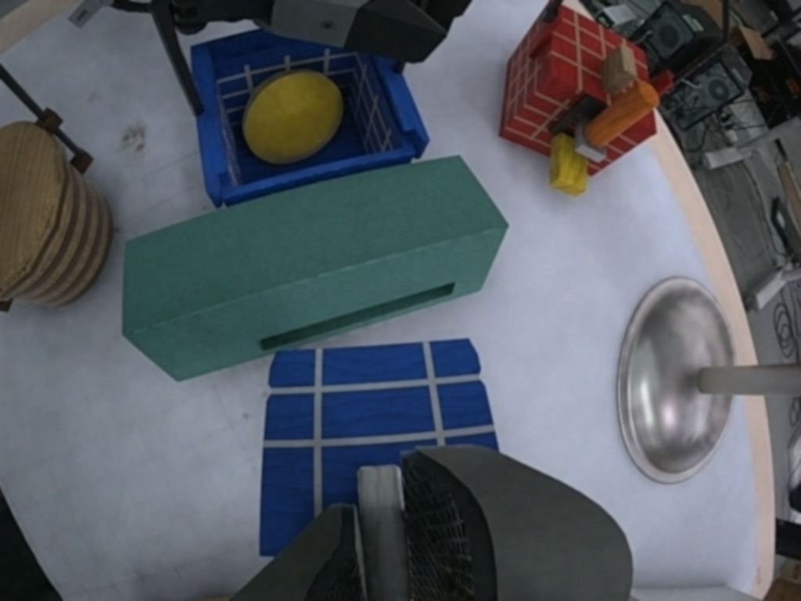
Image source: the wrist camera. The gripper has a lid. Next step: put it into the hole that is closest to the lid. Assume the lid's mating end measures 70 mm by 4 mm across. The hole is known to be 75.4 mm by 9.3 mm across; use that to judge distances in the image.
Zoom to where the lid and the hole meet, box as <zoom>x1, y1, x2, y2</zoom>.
<zoom>120, 101, 620, 601</zoom>
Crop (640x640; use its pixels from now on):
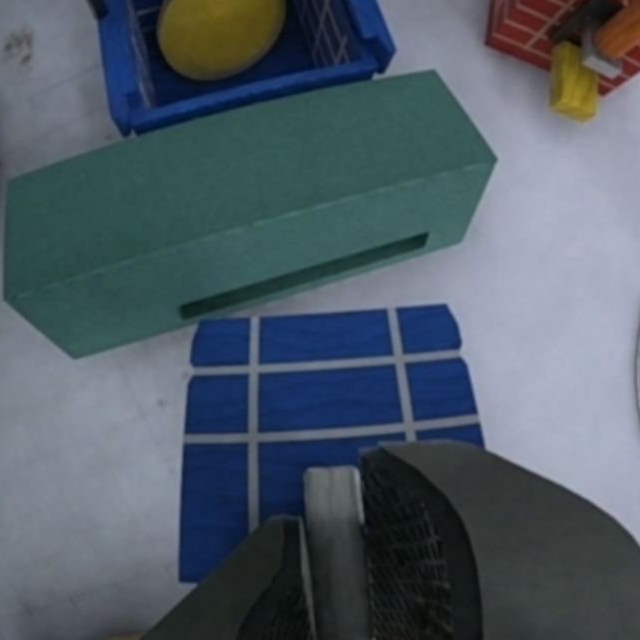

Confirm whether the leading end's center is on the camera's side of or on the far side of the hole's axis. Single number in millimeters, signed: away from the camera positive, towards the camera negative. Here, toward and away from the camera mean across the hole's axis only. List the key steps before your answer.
Leading end at (323, 315), hole at (306, 275)
Gap along the axis ≈ 13.9 mm
Pushed straight in, it lands at (306, 272)
Its miss has a component of 3.1 px towards the camera
Scale that way ≈ 1.64 px/mm
Offset = 3.1 / 1.64 = 1.9 mm
So: -1.9

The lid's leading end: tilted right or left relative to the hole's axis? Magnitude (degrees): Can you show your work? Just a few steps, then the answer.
Leading end at (323, 315)
50 mm back along its center line: (336, 503)
If it were straight, that would be at (394, 495)
The difference has a component of 54.6 px left
At about 4.37 px/mm, that's 54.6 / 4.37 = 12.5 mm
Its back end leans asin(12.5 / 50) = 14° that way, so its leading end points right
So: 14° right

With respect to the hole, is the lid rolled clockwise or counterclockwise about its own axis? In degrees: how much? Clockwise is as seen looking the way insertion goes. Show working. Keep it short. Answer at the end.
Across its leading end, its midline runs from (200, 322) to (447, 306)
Matched to the hole, that would run from (199, 321) to (446, 307)
So it's rolled about 1° counterclockwise
So: 1° counterclockwise

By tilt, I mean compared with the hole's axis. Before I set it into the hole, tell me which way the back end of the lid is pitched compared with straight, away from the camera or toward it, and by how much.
Toward the camera by 13°

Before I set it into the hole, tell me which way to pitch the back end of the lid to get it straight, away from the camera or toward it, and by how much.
Away from the camera by 13°

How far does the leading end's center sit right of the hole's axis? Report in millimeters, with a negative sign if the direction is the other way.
+0.4

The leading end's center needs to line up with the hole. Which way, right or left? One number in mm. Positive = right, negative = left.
-0.4
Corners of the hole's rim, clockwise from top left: (173, 307), (430, 230), (424, 247), (182, 320)
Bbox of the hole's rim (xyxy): [173, 230, 430, 320]
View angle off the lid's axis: 57°
